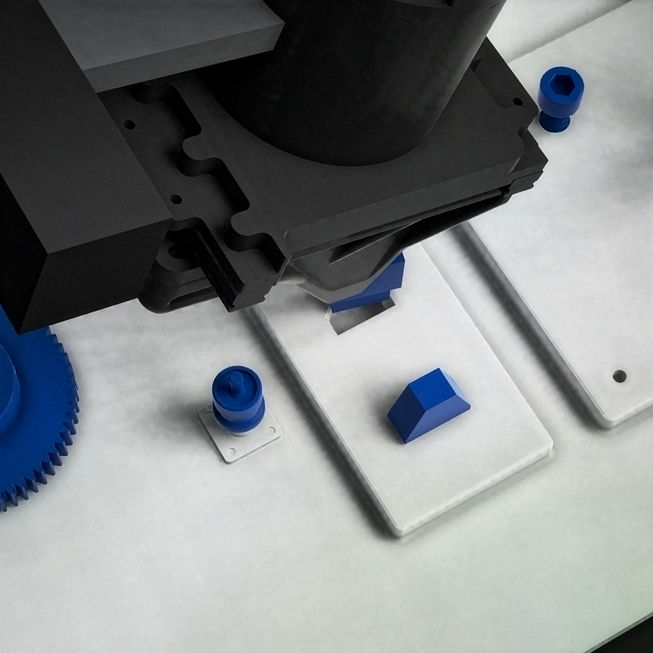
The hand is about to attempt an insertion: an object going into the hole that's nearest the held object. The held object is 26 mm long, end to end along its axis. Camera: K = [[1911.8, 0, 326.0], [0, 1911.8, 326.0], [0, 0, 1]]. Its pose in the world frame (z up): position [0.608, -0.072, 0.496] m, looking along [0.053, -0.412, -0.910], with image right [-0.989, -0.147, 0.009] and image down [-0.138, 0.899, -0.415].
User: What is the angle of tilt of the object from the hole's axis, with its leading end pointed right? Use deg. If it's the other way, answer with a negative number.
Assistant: -1

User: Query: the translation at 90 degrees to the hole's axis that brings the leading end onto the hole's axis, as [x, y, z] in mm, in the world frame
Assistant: [-0.6, 3.3, 0.0]

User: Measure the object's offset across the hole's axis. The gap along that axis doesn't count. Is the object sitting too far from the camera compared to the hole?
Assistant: Yes

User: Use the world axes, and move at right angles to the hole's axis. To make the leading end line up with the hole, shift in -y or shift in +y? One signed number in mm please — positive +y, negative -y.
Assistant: +3.3

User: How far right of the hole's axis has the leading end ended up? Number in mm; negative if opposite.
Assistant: -0.3

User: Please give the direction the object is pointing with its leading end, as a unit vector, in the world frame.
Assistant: [0.02, 0.01, -1.00]

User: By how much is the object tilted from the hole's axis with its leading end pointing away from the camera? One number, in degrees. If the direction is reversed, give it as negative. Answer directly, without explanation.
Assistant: 0
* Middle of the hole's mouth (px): (357, 305)
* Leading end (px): (356, 293)
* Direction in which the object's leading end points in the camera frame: [-0.03, 0.42, 0.91]

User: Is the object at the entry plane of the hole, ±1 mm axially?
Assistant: Yes
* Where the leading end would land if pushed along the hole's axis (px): (356, 294)
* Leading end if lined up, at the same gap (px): (357, 304)
